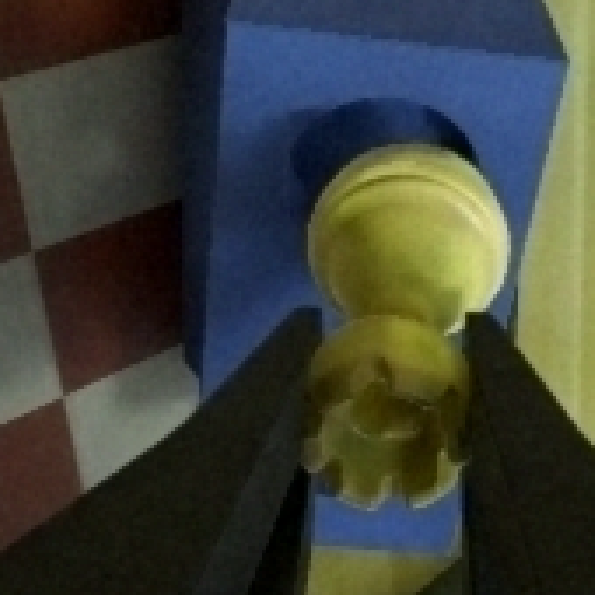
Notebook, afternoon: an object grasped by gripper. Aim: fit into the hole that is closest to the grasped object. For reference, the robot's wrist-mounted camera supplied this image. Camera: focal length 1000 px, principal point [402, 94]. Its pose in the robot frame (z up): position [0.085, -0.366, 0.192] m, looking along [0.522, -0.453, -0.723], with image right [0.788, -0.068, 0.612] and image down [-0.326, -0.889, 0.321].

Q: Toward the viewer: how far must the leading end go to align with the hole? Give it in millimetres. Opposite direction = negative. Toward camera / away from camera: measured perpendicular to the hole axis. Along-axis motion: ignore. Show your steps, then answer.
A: Leading end at [411, 220], hole at [382, 185]
Gap along the axis ≈ 12.2 mm
Pushed straight in, it lands at [408, 171]
Its miss has a component of 12.4 px toward the viewer
Scale that way ≈ 5.98 px/mm
Offset = 12.4 / 5.98 = 2.1 mm
So: -2.1
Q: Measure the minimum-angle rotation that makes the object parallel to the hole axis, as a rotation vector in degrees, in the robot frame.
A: [4, 6, 3]
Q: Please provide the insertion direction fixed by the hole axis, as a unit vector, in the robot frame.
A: [0.59, 0.00, -0.81]
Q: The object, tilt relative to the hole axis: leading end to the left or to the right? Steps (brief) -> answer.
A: Leading end at [411, 220]
30 mm back along its center line: [393, 364]
If it were straight, that would be at [422, 381]
The difference has a component of 28.7 px to the left
At about 9.6 px/mm, that's 28.7 / 9.6 = 3.0 mm
Its tail end leans asin(3.0 / 30) = 6° that way, so its leading end points to the right
So: Right
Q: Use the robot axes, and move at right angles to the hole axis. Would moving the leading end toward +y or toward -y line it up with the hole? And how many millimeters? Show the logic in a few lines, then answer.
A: Move to the right ≈ -3.7 mm, along [0.81, -0.03, 0.59]
Move away from the viewer ≈ 2.1 mm, along [-0.02, -1.00, -0.02]
y: -3.7 × -0.03 + 2.1 × -1.0 = -2.0 mm
So: 2.0 mm -y
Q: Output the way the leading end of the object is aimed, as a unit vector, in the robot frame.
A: [0.66, -0.08, -0.75]
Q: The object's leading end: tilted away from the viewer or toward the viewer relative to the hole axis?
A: Away
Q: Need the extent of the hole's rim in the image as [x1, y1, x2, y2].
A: [283, 97, 481, 266]
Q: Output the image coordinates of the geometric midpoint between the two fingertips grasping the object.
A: [393, 351]
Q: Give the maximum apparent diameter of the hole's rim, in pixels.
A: 198
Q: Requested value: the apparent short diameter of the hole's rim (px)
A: 168
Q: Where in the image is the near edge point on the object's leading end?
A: [408, 139]
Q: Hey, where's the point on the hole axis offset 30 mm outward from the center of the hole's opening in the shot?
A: [386, 322]
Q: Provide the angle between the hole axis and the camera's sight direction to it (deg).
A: 32
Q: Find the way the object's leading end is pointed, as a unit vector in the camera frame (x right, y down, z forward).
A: [0.07, -0.38, 0.92]
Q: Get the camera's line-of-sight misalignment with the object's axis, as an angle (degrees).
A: 30
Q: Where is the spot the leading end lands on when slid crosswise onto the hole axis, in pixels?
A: [384, 234]
